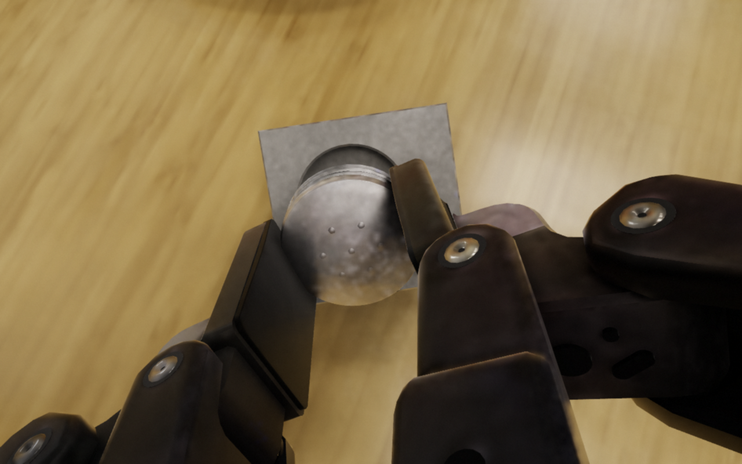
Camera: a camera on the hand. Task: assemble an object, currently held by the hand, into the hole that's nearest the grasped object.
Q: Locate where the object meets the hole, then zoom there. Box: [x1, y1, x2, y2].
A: [250, 90, 490, 330]
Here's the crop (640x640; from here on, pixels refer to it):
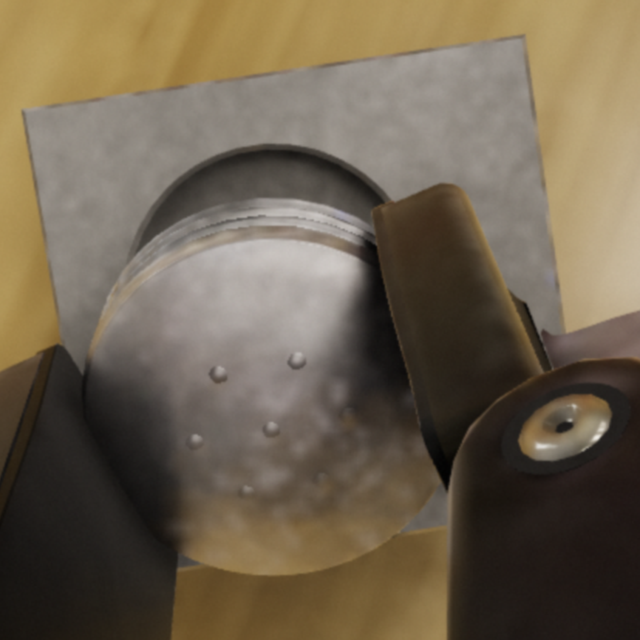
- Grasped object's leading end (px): (273, 371)
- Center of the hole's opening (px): (274, 298)
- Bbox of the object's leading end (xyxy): [93, 198, 451, 525]
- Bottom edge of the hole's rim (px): (275, 450)
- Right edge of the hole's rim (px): (427, 298)
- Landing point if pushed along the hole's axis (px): (272, 350)
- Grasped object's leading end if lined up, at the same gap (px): (276, 305)

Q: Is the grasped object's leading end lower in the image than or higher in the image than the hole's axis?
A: Lower

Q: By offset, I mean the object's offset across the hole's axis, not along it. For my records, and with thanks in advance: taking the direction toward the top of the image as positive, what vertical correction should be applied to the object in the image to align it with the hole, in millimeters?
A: +5.6 mm

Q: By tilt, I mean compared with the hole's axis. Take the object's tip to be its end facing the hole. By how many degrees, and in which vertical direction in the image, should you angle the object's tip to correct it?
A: 20° down
